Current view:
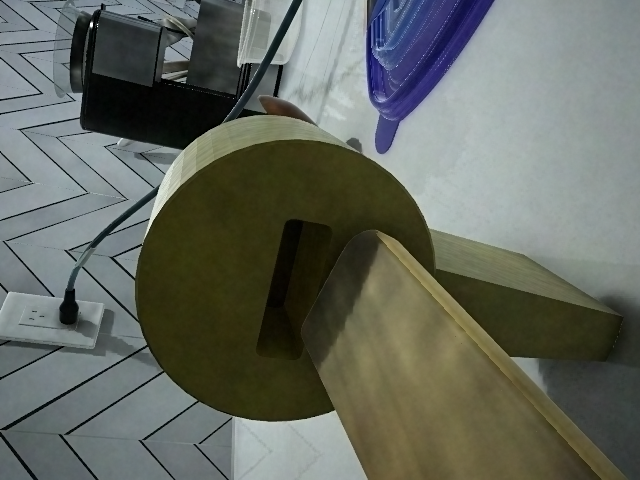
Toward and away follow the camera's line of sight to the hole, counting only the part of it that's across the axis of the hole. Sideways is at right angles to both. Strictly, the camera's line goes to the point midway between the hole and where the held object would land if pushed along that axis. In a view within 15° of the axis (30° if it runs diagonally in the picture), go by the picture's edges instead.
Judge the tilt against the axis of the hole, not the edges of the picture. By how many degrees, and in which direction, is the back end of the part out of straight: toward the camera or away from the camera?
3°, away from the camera
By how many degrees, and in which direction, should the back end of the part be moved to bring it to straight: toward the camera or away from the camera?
3°, toward the camera
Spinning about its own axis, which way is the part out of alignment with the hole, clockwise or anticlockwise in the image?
It's out clockwise.
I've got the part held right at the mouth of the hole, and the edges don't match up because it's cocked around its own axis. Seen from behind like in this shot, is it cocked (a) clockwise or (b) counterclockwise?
a
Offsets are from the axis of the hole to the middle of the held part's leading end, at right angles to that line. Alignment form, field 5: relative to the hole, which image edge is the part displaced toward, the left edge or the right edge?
Right edge
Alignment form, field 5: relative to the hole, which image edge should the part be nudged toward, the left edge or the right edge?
Left edge
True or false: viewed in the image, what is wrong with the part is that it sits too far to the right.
True
